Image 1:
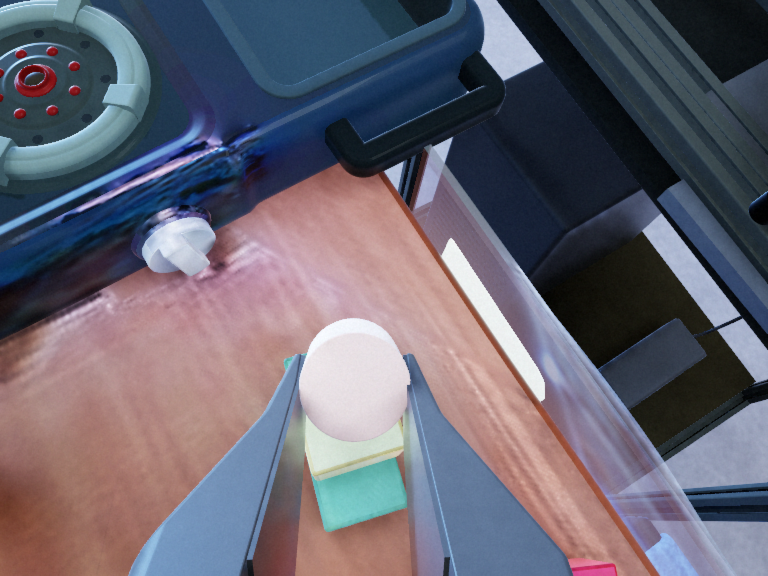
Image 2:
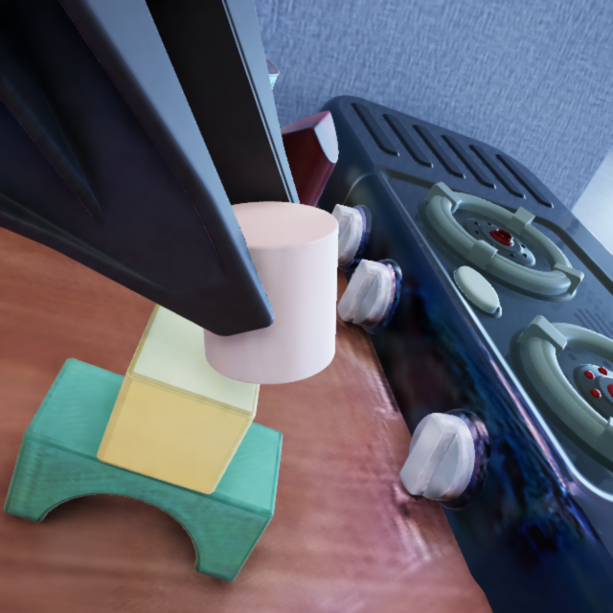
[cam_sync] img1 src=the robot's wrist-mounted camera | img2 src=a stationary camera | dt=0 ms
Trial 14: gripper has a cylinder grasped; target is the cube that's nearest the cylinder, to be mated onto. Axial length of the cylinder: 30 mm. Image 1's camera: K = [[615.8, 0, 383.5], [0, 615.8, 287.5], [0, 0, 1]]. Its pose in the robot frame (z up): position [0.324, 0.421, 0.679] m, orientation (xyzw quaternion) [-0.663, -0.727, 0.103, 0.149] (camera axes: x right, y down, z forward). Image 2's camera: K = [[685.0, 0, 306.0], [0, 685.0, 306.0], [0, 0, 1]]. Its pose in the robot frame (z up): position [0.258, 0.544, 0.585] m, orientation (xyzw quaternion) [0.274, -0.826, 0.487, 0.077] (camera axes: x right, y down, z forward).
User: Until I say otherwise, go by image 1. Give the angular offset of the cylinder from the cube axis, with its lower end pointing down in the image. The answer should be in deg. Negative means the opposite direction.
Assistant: -24
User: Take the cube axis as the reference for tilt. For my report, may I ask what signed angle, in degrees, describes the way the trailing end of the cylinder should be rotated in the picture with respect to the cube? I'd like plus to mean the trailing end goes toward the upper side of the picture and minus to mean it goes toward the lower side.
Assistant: +24°
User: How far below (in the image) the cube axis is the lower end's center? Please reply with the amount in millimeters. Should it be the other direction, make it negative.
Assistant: -13.7
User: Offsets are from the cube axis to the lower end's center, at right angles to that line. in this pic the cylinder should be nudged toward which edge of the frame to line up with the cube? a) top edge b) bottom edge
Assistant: b
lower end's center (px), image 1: [353, 365]
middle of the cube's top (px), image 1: [348, 416]
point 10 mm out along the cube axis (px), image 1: [348, 410]
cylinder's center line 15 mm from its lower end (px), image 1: [354, 375]
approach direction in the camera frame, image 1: [-0.08, 0.35, 0.93]
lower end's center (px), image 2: [270, 350]
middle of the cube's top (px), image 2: [204, 352]
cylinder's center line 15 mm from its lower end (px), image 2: [269, 288]
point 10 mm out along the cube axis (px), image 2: [218, 319]
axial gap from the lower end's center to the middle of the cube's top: 10.6 mm
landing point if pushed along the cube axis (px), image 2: [253, 384]
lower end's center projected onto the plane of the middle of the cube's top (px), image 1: [352, 372]
